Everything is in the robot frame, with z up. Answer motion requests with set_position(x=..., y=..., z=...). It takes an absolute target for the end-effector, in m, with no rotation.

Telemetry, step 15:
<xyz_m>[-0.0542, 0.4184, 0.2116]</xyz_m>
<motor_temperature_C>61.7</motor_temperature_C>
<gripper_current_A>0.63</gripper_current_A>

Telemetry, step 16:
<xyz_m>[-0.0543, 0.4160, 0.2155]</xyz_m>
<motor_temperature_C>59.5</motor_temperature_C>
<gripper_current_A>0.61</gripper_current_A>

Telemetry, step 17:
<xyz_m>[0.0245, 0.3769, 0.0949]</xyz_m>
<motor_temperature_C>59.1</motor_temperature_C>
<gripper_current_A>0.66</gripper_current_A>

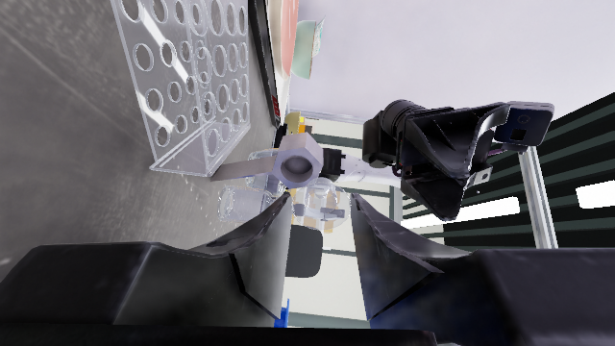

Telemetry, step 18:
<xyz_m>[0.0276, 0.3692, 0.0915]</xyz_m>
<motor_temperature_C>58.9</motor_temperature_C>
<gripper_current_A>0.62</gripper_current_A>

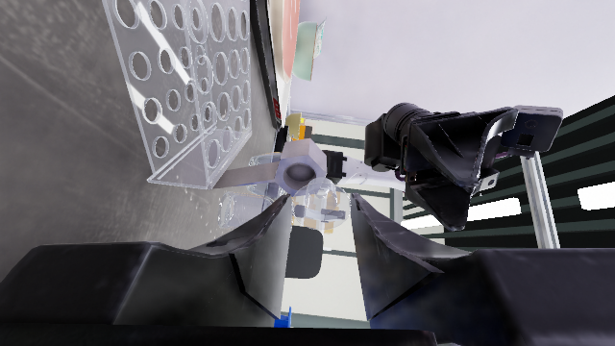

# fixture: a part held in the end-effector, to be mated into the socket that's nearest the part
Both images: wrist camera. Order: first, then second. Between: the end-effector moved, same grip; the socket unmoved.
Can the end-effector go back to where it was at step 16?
set_position(x=-0.0543, y=0.4160, z=0.2155)

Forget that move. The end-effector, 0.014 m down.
set_position(x=0.0276, y=0.3692, z=0.0775)
